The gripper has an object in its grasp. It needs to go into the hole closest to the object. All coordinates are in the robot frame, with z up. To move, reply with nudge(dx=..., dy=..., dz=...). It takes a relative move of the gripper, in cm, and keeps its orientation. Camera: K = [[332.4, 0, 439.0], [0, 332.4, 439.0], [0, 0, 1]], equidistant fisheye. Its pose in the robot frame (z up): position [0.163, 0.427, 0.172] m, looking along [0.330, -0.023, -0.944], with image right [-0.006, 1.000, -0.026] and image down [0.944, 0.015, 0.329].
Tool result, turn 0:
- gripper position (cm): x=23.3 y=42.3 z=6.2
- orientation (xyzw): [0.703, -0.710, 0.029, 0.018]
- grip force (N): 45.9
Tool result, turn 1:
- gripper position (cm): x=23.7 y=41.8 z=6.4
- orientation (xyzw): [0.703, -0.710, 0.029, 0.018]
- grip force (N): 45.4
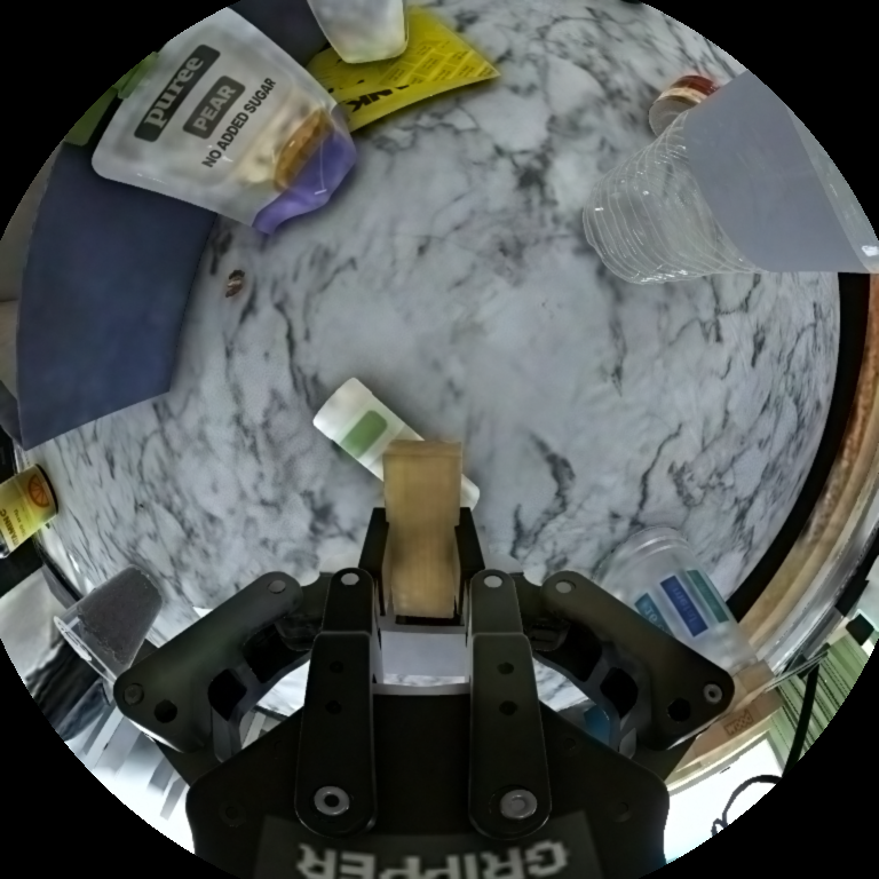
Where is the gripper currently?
x=23.7 y=41.8 z=6.4
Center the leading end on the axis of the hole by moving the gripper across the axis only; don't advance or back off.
nudge(dx=0.0, dy=0.3, dz=0.0)
